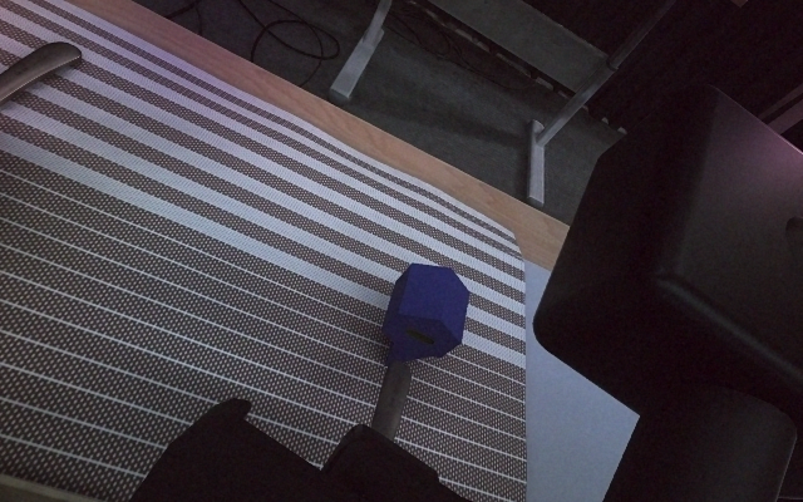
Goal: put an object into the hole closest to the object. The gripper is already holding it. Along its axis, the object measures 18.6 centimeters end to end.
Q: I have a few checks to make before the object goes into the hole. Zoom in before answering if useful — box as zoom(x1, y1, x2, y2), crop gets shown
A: zoom(320, 300, 520, 500)
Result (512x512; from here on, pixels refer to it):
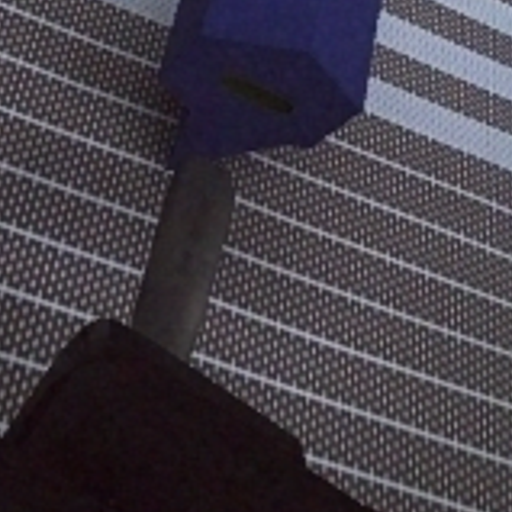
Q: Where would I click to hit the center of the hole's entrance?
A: (257, 95)
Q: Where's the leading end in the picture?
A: (211, 163)
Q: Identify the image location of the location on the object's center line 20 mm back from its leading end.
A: (193, 223)
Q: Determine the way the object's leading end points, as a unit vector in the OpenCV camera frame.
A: [0.16, -0.31, 0.94]
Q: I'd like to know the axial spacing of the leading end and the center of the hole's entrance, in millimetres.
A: 17.8 mm
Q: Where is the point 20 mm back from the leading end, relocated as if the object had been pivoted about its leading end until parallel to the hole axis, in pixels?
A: (187, 258)
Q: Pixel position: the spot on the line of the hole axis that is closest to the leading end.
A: (240, 171)
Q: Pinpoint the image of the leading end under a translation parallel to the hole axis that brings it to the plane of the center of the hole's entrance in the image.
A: (230, 88)
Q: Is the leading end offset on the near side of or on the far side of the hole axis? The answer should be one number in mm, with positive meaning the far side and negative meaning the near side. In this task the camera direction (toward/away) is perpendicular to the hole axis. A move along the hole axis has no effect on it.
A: 0.0
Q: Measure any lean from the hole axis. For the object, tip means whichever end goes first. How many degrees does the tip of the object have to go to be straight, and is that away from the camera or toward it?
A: 29°, toward the camera
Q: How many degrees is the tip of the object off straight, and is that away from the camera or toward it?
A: 29°, away from the camera
